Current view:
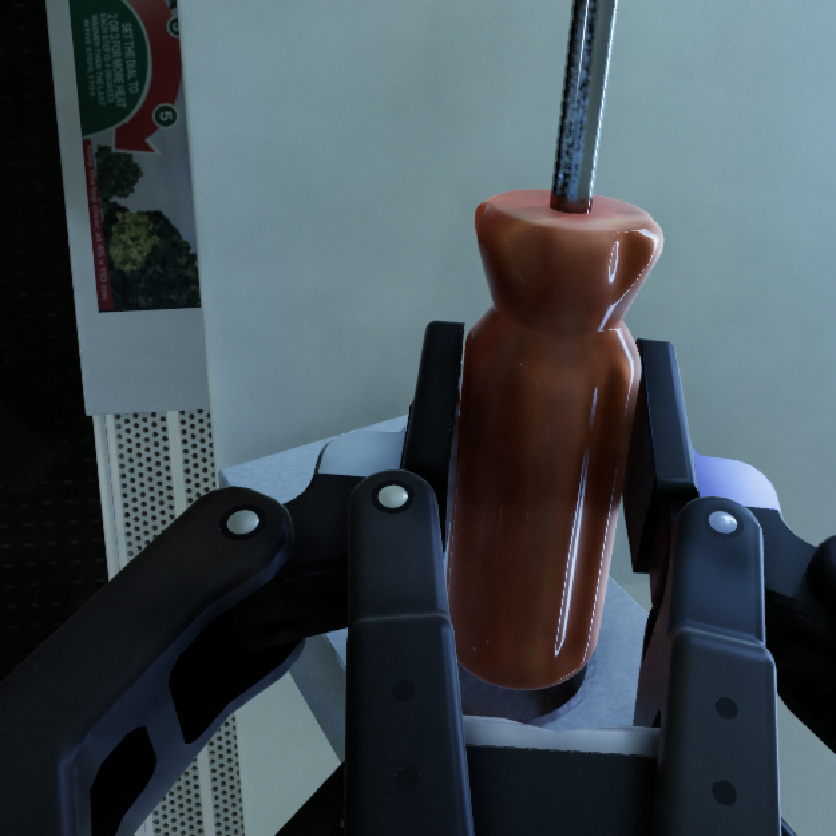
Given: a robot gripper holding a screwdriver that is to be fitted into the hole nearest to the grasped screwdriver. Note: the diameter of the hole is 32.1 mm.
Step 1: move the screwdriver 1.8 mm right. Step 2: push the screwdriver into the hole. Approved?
Not yet. That move goes the wrong way. Tilt the screwdriver's back end 6 degrees to the near side, pivoting on its leading end. Shift the screwdriver 1.8 mm left. Then slide it straight in.
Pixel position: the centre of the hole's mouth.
(507, 649)
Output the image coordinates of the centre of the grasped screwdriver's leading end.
(517, 641)
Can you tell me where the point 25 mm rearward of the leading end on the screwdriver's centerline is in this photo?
(530, 535)
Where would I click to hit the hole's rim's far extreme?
(516, 590)
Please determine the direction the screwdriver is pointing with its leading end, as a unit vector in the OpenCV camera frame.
[-0.10, 0.92, 0.38]
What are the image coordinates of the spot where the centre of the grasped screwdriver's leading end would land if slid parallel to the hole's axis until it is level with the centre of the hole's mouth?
(516, 651)
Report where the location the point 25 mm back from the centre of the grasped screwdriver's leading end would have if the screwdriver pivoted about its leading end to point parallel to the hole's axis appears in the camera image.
(532, 546)
